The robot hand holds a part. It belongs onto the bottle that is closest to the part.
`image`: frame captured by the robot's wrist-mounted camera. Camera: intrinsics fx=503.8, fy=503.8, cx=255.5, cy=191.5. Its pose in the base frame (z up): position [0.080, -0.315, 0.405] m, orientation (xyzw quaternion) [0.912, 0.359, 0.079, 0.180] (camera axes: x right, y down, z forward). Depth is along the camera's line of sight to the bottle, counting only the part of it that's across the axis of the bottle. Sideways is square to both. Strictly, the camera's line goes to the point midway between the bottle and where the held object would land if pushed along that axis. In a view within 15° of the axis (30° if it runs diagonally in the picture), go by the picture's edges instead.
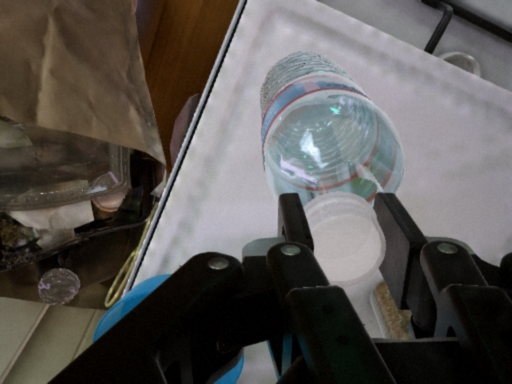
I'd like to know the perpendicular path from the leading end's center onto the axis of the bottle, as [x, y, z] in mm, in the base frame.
[6.8, 6.6, 0.0]
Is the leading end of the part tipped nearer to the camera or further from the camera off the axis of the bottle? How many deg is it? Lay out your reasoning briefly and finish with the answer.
Leading end at (335, 229)
10 mm back along its center line: (341, 244)
If it were straight, that would be at (340, 243)
The difference has a component of 1.0 px further from the camera
At about 2.75 px/mm, that's 1.0 / 2.75 = 0.4 mm
Its tail end leans asin(0.4 / 10) = 2° that way, so its leading end points nearer to the camera
=> nearer, 2°
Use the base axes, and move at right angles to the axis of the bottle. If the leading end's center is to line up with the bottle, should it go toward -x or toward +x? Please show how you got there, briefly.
Move to the right ≈ 8.7 mm, along [0.39, 0.92, 0.00]
Move further from the camera ≈ 3.7 mm, along [0.92, -0.39, 0.00]
x: 8.7 × 0.39 + 3.7 × 0.92 = 6.8 mm
=> +x
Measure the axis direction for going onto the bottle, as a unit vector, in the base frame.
[0.00, 0.00, -1.00]
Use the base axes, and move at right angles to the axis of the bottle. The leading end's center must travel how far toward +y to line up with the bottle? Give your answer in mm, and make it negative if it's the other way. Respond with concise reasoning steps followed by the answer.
Move to the right ≈ 8.7 mm, along [0.39, 0.92, 0.00]
Move further from the camera ≈ 3.7 mm, along [0.92, -0.39, 0.00]
y: 8.7 × 0.92 + 3.7 × -0.39 = 6.6 mm
=> 6.6
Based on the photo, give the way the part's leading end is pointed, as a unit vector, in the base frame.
[-0.03, 0.02, -1.00]
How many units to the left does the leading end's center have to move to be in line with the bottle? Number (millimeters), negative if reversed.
-8.7
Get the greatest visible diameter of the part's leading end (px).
85 px
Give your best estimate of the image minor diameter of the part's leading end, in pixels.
73 px
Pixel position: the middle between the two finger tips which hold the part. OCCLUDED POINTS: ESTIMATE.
(334, 218)
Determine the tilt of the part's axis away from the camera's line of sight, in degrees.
31°
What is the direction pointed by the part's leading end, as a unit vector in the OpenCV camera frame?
[-0.02, -0.42, 0.91]
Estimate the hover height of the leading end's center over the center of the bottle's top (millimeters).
16.4 mm
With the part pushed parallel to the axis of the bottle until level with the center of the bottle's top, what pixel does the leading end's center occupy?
(328, 209)
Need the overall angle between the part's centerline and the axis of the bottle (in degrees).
2°
